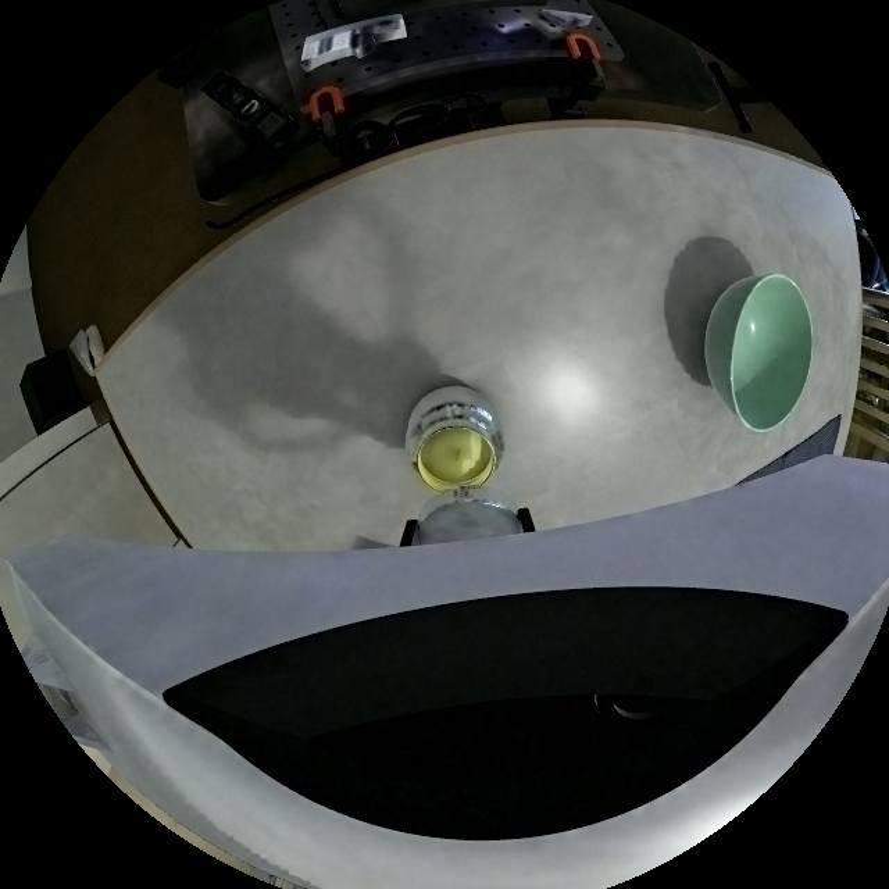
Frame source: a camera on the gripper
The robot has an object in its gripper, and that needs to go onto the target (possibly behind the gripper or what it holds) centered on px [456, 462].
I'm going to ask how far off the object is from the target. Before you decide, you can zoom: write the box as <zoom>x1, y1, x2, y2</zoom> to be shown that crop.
<zoom>330, 370, 560, 600</zoom>
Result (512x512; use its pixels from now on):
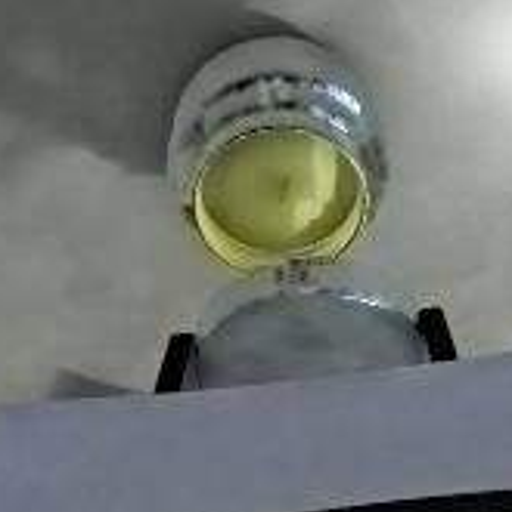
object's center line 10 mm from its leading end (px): (311, 363)
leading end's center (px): (309, 335)
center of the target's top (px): (280, 207)
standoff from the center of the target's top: 48 mm
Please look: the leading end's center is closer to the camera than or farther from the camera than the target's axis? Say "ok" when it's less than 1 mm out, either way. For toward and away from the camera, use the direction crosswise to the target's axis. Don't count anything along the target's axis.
farther
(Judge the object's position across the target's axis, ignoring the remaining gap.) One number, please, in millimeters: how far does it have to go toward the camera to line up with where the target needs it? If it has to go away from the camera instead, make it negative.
+15 mm
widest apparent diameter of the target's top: 175 px
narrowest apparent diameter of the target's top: 152 px
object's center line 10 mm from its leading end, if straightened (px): (311, 358)
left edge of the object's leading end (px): (196, 340)
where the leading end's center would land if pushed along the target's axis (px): (302, 245)
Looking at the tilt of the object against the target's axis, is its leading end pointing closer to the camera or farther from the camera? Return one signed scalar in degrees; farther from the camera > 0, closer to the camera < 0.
-11
